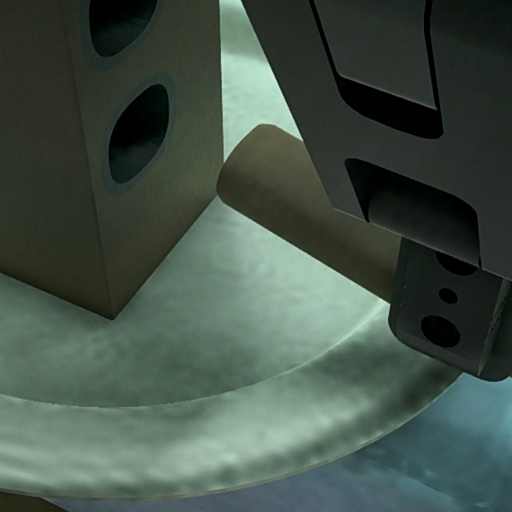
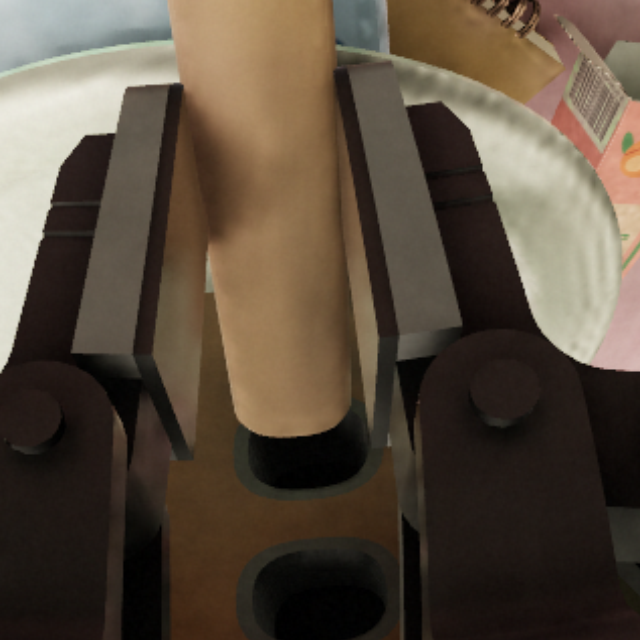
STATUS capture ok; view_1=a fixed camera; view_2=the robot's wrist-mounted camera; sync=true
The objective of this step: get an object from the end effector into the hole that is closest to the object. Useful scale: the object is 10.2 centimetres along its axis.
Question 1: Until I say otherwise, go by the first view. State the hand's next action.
Swing the object's tail end 11° toward the top of the picture and 5° toward the viewer, pivoting on its leading end. Move the object 1.9 mm toward the bottom of the picture and 1.3 mm away from the viewer. Then guide it straight in.
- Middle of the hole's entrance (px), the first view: [140, 133]
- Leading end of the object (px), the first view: [240, 158]
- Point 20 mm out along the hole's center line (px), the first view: [230, 165]
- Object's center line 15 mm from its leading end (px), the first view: [308, 199]
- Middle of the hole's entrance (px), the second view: [307, 446]
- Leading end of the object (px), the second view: [293, 406]
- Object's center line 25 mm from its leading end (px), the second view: [282, 295]
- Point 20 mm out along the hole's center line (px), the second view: [295, 399]
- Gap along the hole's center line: 22.1 mm
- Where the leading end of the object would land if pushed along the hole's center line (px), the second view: [306, 457]
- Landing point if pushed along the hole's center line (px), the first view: [140, 123]
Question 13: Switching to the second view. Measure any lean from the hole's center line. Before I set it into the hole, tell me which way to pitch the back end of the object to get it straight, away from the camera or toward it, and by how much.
Toward the camera by 11°
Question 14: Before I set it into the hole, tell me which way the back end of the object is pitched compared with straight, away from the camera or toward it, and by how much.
Away from the camera by 11°
